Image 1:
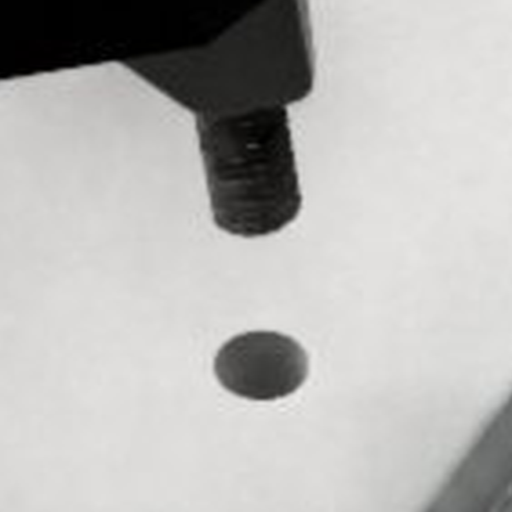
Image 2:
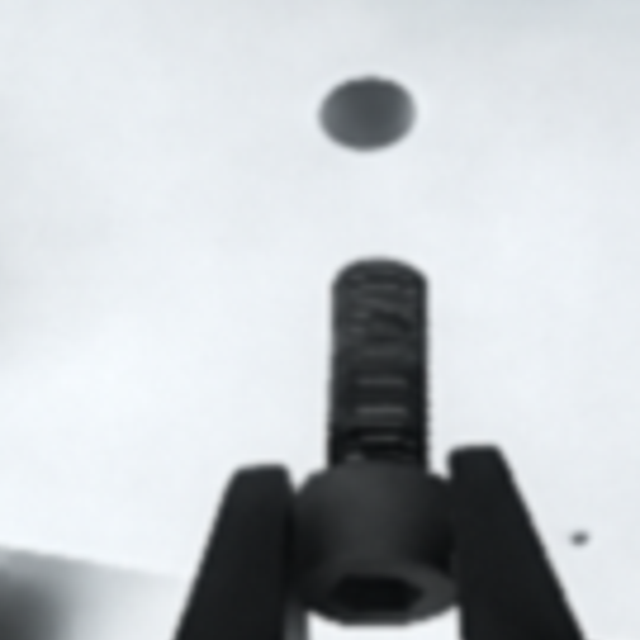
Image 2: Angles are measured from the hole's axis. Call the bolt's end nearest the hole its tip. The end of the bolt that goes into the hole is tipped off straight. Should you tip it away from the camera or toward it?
away

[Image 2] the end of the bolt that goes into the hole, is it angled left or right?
right

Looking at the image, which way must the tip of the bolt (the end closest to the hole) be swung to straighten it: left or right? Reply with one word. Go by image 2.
left
